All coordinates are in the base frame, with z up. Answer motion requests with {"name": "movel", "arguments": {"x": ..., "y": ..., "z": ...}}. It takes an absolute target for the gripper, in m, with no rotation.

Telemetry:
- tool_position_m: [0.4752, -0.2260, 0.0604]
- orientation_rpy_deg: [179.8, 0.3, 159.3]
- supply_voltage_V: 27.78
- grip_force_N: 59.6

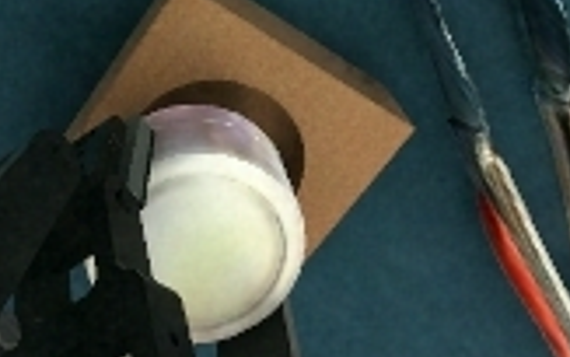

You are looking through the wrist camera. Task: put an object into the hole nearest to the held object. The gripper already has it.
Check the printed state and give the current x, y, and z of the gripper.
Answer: [0.4752, -0.2260, 0.0604]
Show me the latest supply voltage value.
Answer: 27.78 V
